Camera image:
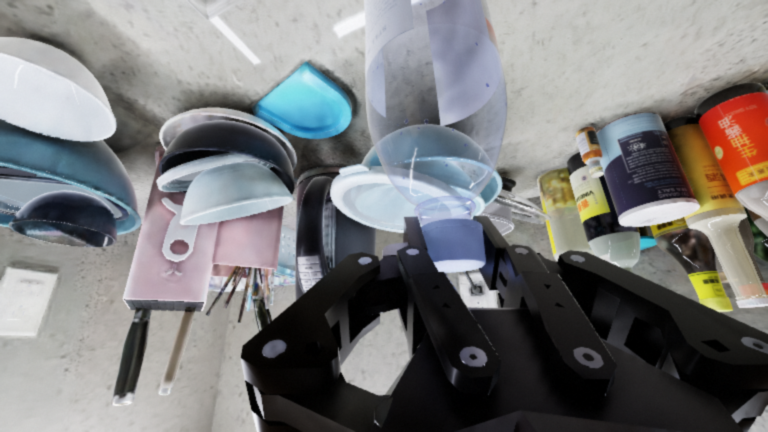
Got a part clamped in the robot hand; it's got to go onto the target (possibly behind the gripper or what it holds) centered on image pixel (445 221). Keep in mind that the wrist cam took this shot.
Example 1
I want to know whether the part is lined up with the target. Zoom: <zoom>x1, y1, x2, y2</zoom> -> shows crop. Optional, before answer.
<zoom>390, 180, 500, 290</zoom>
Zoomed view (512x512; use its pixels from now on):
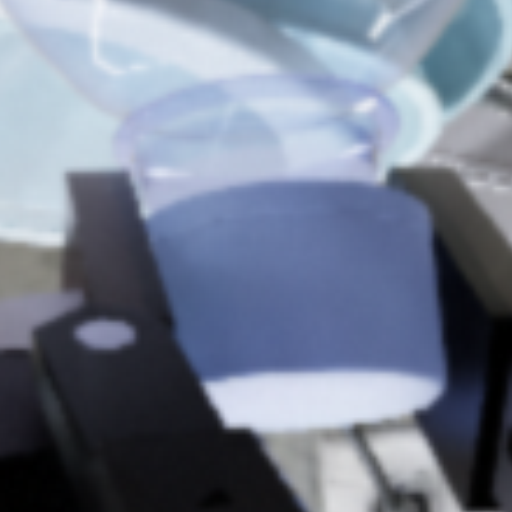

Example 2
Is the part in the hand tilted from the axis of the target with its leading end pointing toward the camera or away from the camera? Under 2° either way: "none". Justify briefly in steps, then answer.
If it were straight, the part would be seen about 71° from end-on
It's seen about 72° from end-on
Its tail end leans 72 - 71 = 1° away from the camera, so its leading end points toward the camera
Answer: none
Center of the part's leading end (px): (279, 228)
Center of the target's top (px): (258, 191)
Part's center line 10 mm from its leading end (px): (288, 321)
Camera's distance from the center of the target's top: 16.4 cm
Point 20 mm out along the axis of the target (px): (277, 373)
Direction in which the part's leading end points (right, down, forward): [-0.01, -0.93, 0.35]
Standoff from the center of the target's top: 5.1 mm
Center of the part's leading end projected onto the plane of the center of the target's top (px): (274, 183)
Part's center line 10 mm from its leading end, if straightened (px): (289, 320)
